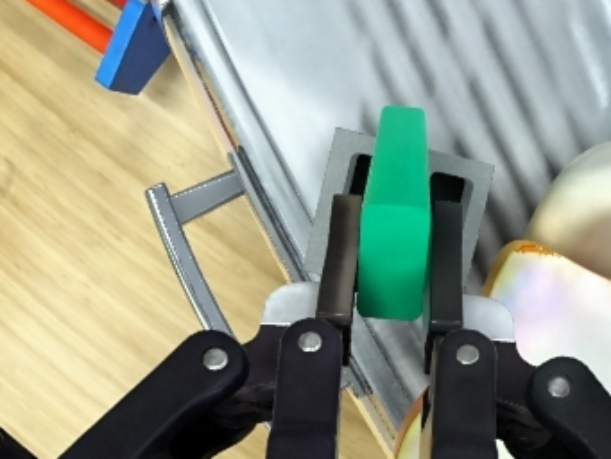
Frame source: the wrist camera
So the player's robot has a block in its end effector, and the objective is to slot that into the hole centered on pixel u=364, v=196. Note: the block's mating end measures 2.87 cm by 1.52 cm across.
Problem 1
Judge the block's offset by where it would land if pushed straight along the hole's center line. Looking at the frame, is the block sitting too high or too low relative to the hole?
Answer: Too high

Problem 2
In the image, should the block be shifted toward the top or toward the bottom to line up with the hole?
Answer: Toward the bottom

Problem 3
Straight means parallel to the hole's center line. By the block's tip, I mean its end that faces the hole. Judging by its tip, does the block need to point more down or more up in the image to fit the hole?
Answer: down

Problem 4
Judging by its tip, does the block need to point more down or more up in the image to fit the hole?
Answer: down

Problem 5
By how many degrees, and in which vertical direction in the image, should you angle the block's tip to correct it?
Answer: 18° down

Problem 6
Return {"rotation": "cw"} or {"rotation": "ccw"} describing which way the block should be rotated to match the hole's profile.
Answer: {"rotation": "cw"}

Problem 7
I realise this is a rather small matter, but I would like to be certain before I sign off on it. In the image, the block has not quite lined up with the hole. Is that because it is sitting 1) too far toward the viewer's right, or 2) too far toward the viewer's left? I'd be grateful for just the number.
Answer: 1

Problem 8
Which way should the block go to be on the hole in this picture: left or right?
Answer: left
